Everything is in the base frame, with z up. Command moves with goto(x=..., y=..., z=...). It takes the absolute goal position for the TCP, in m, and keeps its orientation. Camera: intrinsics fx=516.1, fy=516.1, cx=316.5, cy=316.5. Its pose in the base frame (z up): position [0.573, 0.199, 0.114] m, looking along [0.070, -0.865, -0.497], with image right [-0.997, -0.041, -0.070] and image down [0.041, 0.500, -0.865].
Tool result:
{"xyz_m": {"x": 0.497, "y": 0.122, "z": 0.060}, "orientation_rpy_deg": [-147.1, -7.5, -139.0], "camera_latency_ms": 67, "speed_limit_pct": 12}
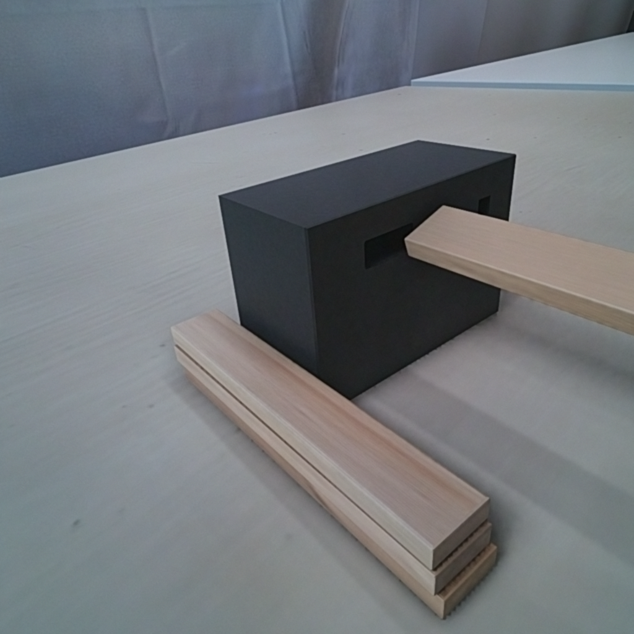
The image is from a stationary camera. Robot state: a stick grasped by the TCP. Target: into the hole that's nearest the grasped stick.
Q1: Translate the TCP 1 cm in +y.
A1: goto(x=0.497, y=0.132, z=0.060)
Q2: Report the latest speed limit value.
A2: 12%
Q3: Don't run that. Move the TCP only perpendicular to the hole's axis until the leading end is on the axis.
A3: goto(x=0.506, y=0.130, z=0.058)
